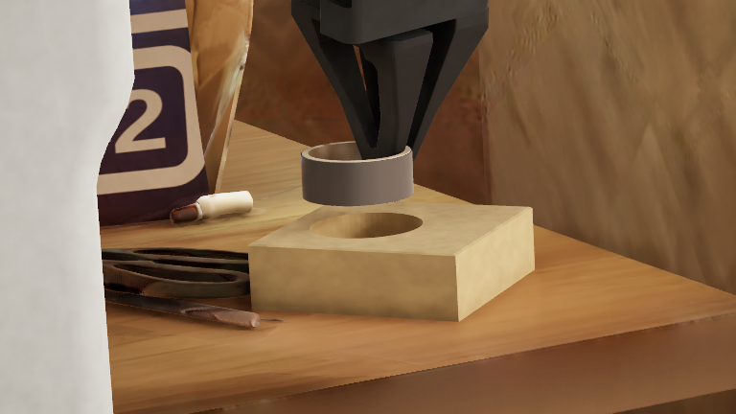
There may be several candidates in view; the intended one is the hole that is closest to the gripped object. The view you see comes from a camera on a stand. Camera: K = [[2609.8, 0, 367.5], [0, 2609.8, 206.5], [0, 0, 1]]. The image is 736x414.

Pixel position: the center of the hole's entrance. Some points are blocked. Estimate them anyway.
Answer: (366, 225)
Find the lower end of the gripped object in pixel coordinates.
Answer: (358, 195)
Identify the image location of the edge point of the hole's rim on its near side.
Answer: (367, 238)
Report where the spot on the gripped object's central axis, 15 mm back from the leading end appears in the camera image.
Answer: (356, 158)
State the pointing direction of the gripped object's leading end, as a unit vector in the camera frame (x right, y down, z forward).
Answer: [0.04, 0.98, 0.21]
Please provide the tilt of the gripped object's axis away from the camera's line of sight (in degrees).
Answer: 78 degrees
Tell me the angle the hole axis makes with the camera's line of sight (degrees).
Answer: 77 degrees
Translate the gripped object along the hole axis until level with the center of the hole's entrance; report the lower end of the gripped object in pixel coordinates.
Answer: (359, 222)
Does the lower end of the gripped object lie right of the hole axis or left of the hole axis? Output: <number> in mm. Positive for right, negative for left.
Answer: -2.6
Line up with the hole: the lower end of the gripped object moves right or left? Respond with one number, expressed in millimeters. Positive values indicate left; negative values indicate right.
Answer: -2.6
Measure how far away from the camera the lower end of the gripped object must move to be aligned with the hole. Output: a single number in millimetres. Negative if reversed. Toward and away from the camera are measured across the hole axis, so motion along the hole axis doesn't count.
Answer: -6.2
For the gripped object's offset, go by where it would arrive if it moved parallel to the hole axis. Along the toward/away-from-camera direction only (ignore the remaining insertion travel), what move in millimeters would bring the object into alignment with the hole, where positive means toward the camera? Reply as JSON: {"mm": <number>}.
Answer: {"mm": 6.2}
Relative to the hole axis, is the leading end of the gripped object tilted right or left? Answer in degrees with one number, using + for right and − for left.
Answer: -1
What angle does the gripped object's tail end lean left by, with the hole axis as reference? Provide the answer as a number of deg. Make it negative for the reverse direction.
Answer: -1
